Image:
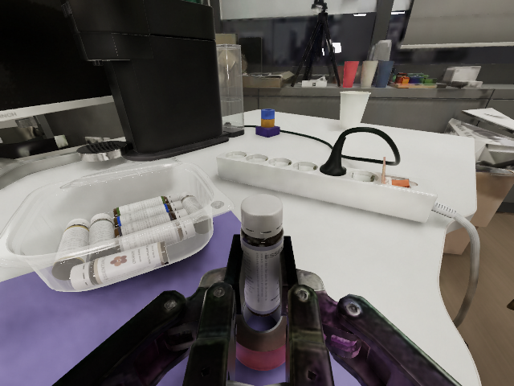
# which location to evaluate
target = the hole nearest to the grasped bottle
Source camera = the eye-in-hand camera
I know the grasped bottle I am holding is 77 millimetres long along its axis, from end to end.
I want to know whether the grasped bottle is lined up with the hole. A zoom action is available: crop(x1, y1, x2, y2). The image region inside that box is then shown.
crop(130, 160, 330, 360)
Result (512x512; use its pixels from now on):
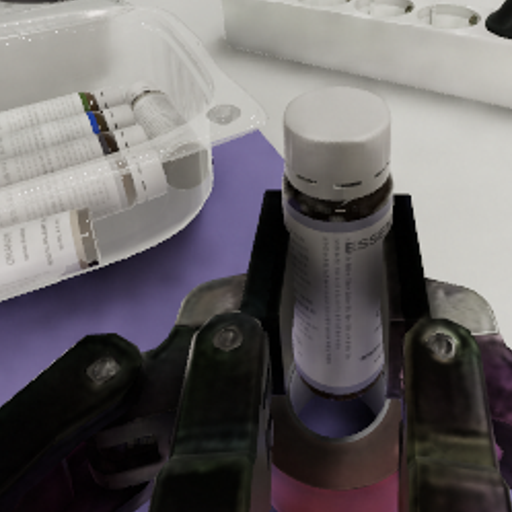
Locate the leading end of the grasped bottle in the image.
[339, 359]
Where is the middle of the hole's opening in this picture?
[338, 386]
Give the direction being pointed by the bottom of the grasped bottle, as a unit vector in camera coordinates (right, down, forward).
[0.02, 0.87, 0.49]
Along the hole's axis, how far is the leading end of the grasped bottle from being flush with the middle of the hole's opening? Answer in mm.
14 mm
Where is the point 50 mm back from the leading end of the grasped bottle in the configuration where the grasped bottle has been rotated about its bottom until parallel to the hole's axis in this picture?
[341, 215]
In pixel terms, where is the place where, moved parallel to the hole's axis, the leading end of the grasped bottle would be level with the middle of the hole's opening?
[339, 393]
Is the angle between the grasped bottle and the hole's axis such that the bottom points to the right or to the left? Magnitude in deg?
Right, 1°
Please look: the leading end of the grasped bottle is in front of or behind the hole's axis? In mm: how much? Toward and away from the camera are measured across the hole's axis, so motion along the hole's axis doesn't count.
In front, 2 mm
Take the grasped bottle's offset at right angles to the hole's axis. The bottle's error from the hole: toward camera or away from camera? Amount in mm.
Toward camera, 2 mm.
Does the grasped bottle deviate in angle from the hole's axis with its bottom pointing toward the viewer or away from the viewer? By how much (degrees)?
0°
